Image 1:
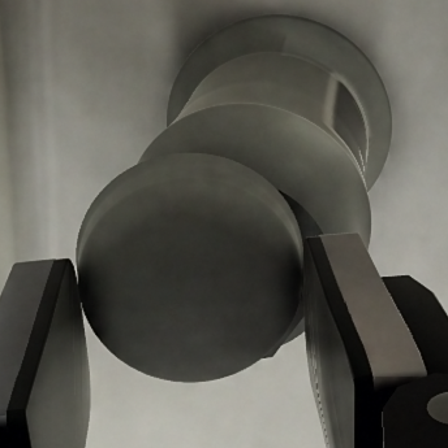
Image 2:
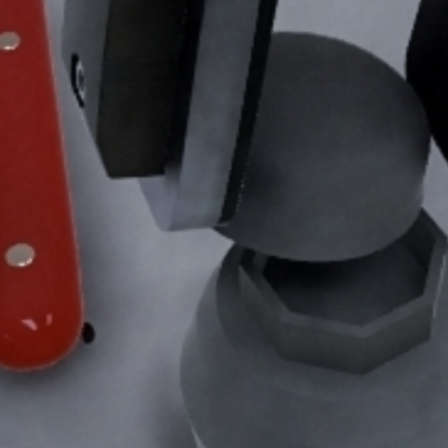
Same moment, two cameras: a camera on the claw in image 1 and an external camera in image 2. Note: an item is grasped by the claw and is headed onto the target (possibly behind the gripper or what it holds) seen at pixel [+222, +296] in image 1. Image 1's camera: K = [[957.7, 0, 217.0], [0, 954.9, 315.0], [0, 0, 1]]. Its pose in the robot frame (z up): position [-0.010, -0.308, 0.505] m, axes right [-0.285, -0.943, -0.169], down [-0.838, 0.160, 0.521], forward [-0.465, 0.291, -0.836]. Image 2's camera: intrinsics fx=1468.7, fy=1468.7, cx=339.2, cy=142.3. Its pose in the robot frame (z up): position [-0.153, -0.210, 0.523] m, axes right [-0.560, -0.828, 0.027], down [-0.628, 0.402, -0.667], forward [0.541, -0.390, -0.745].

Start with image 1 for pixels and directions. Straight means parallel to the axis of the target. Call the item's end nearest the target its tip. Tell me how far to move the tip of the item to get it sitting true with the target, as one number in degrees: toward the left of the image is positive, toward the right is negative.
-10°
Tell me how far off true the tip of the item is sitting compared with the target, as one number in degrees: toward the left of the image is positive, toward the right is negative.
10°
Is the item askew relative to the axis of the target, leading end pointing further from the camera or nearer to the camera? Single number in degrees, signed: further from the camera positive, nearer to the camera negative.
7
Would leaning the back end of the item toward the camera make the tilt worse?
Yes
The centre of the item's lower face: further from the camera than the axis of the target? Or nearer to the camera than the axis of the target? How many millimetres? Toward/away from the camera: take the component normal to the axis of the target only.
7.2 mm nearer
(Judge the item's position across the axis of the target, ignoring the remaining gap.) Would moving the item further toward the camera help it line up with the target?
No
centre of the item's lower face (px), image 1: (190, 261)
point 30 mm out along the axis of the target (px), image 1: (179, 428)
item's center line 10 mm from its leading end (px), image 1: (190, 296)
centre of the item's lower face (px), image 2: (296, 165)
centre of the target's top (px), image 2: (345, 250)
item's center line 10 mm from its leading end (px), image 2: (312, 98)
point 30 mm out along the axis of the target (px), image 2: (354, 63)
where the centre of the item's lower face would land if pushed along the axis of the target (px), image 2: (295, 200)
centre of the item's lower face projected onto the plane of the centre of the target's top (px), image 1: (198, 240)
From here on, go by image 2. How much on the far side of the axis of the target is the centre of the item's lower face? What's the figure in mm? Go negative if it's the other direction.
7.2
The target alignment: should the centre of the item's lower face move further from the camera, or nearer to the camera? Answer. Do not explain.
nearer
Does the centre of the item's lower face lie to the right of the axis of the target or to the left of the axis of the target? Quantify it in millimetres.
5.8 mm left
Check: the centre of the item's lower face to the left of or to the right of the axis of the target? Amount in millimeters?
5.8 mm left
